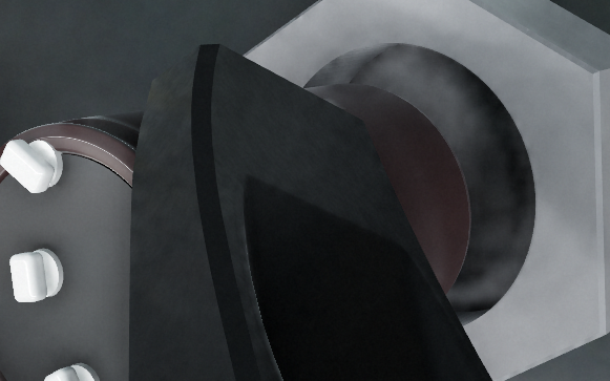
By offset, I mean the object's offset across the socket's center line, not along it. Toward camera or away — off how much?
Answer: 4.2 mm away from the camera.

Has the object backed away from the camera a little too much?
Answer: Yes

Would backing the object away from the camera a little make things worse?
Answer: Yes
